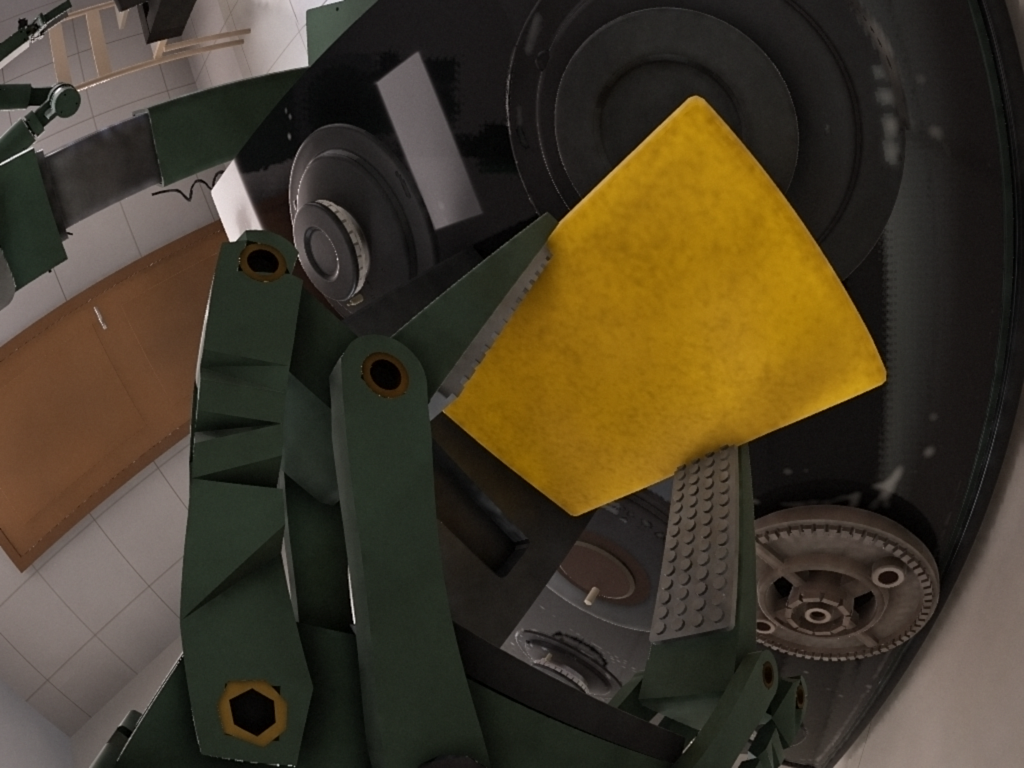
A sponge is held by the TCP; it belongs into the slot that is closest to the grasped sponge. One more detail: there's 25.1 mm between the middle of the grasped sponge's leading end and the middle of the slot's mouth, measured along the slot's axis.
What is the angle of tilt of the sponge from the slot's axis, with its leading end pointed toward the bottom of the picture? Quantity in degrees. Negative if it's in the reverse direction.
4
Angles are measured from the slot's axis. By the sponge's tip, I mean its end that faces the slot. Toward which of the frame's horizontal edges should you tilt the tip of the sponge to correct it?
Toward the top edge
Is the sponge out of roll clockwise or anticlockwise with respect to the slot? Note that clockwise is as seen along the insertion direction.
Anticlockwise
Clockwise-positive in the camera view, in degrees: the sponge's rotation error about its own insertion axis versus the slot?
-12°
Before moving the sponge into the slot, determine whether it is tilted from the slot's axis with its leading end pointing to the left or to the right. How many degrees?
Left, 7°
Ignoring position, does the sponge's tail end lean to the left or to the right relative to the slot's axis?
Right
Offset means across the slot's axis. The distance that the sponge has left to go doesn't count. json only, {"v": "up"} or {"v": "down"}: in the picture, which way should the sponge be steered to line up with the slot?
{"v": "down"}
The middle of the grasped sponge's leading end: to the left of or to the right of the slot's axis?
Right
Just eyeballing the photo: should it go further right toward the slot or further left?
It should go further left.
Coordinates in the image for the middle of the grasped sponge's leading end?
[502, 436]
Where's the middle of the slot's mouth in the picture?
[445, 488]
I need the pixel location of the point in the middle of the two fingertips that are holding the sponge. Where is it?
[632, 338]
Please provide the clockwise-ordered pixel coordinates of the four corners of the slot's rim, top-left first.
[352, 425], [392, 393], [532, 542], [501, 582]
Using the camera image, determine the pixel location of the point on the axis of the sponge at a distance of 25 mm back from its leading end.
[548, 408]
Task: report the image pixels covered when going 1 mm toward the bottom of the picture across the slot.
2.5
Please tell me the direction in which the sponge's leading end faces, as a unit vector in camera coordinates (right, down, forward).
[-0.59, 0.44, 0.68]
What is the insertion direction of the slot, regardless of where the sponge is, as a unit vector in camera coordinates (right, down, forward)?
[-0.49, 0.40, 0.77]
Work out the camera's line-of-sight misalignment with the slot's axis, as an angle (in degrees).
25°
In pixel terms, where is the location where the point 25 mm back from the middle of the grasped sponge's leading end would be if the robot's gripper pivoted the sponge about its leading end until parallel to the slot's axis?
[540, 411]
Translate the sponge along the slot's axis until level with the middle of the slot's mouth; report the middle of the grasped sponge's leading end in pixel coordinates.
[473, 455]
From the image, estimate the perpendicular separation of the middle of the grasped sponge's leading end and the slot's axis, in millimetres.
19 mm
